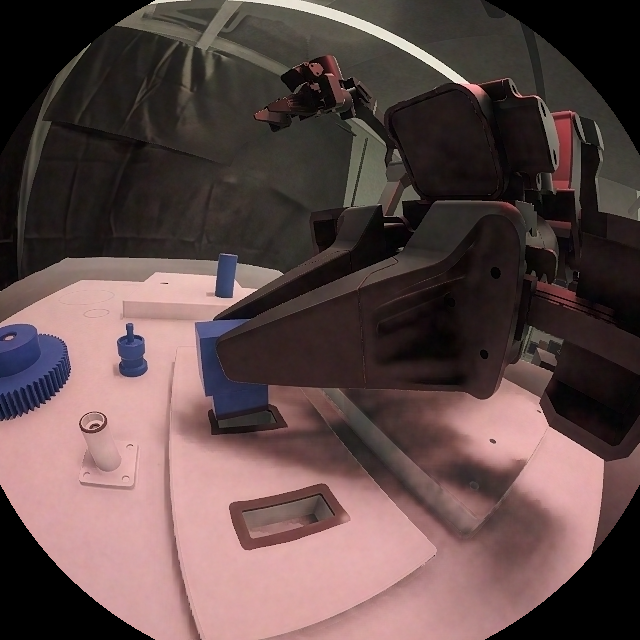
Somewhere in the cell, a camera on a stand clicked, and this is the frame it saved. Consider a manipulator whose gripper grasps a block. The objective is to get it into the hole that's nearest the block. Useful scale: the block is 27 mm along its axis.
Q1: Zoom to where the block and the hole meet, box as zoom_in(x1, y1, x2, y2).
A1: zoom_in(160, 300, 310, 450)
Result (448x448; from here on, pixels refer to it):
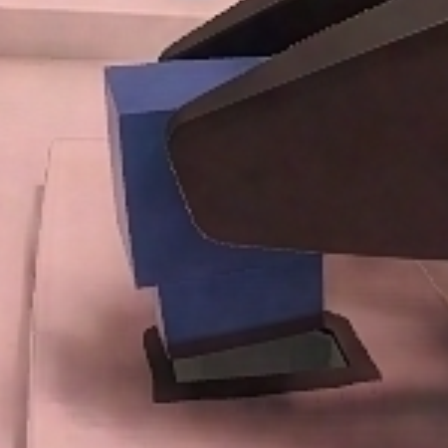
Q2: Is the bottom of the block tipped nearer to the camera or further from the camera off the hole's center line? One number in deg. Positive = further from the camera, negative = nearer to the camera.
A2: +0.3
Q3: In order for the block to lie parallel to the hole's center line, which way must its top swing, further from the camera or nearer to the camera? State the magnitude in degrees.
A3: further, 0.3°
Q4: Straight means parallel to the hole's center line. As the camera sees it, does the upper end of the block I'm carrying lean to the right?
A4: No
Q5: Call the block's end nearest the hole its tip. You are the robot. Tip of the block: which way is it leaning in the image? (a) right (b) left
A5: a
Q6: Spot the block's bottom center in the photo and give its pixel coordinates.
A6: [237, 322]
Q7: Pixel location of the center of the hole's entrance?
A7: [255, 345]
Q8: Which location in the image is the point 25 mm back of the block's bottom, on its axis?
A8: [225, 97]
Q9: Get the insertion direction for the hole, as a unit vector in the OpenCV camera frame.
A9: [-0.18, 0.95, 0.26]
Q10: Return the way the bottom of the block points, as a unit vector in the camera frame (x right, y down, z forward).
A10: [-0.09, 0.95, 0.29]
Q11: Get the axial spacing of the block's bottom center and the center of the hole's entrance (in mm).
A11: 3.2 mm
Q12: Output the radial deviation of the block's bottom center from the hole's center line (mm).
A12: 2.0 mm
